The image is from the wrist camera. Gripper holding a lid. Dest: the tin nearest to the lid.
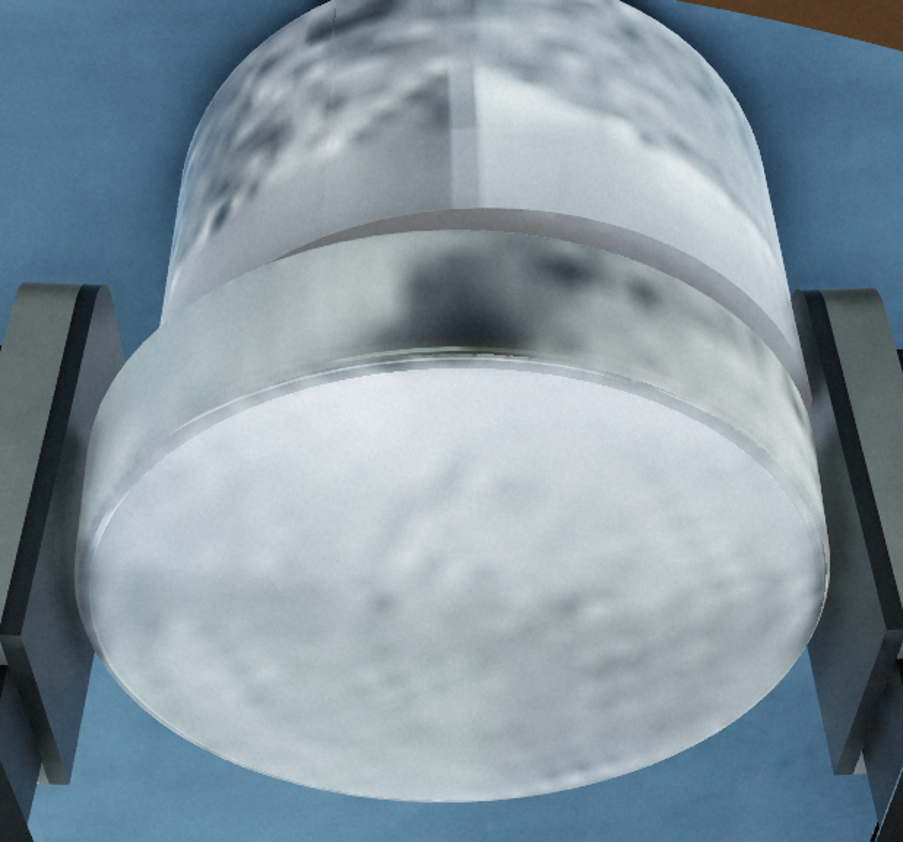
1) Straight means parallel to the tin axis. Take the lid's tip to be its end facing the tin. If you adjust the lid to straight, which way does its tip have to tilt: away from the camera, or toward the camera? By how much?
Away from the camera, 3 degrees
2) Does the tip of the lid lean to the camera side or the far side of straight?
It leans to the camera side, by 3°.
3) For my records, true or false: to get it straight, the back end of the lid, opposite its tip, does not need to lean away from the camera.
True
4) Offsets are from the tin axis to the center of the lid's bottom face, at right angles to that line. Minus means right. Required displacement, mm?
-2.5 mm
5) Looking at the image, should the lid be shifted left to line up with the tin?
No
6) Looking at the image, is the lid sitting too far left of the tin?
Yes
